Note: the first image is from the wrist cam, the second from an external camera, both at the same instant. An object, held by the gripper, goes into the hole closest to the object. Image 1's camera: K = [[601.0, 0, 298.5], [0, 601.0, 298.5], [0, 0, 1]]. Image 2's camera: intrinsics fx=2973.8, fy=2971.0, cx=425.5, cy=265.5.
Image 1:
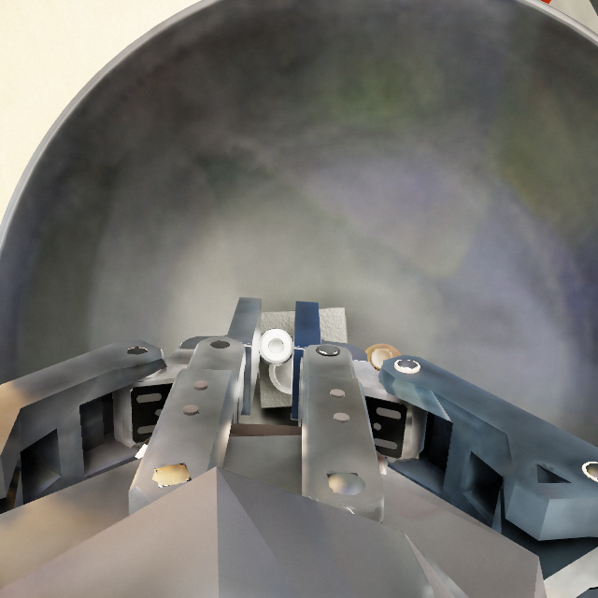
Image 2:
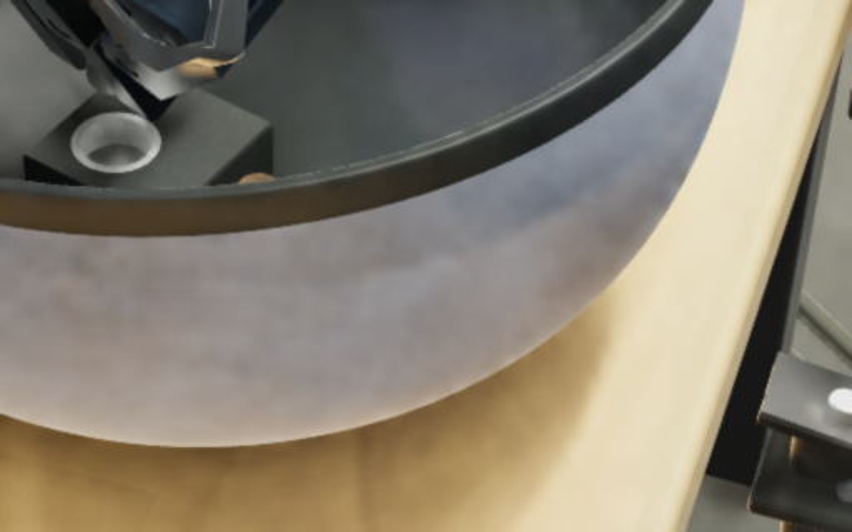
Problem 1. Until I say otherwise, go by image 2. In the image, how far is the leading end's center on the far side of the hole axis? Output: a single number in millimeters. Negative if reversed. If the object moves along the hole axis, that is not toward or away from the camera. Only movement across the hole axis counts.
8.0
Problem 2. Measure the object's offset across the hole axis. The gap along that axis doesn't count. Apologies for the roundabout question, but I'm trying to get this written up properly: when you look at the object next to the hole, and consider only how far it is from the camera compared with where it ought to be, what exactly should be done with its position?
Move it closer to the camera
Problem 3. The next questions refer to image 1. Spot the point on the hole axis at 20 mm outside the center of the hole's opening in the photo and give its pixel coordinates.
[289, 367]
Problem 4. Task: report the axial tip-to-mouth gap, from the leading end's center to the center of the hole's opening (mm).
8.5 mm
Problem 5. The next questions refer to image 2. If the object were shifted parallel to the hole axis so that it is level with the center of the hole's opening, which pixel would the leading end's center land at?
[119, 111]
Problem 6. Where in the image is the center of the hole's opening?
[115, 142]
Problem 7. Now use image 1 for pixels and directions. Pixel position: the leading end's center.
[276, 348]
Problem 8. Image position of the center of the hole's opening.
[292, 370]
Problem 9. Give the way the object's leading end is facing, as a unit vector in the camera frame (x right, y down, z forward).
[-0.04, 0.17, 0.99]
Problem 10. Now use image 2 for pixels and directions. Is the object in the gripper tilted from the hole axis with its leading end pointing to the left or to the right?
Left
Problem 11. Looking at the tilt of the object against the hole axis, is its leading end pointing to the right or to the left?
Left
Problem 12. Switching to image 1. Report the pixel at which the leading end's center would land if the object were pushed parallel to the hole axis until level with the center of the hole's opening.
[278, 350]
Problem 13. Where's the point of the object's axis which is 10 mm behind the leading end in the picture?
[276, 346]
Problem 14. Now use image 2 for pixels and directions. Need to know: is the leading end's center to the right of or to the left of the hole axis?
Right
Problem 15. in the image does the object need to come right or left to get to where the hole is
left
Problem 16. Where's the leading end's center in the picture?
[118, 74]
